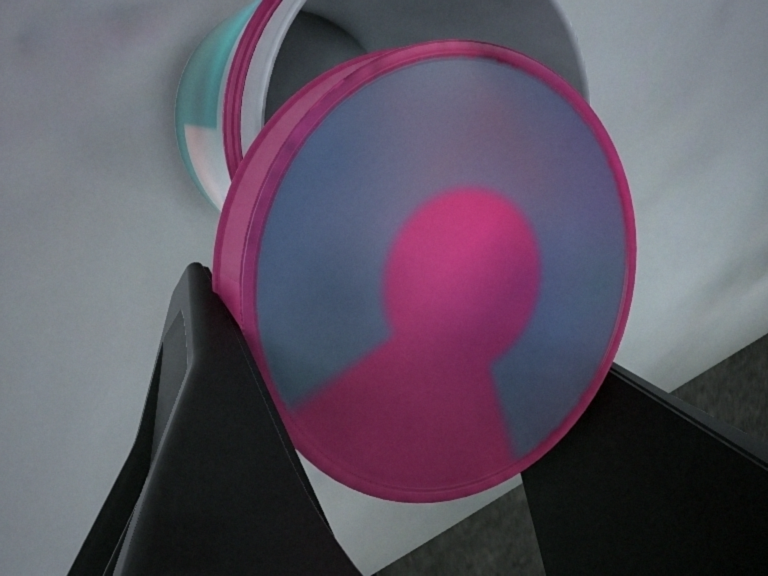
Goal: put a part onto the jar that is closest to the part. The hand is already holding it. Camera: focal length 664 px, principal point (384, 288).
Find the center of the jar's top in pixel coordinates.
(444, 136)
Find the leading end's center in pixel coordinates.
(426, 271)
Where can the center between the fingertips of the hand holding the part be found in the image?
(366, 302)
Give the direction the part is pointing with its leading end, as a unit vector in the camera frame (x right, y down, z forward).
[-0.45, -0.16, 0.88]
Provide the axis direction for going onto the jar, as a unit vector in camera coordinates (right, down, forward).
[-0.43, -0.24, 0.87]
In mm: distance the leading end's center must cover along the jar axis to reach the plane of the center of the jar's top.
9 mm
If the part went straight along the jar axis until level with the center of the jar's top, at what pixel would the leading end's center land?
(403, 261)
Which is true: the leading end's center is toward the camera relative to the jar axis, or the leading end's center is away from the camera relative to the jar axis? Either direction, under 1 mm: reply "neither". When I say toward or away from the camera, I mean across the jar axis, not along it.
Toward
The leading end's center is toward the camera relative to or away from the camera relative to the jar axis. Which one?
Toward
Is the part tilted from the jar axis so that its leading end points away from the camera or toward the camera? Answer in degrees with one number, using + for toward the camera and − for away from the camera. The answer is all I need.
0
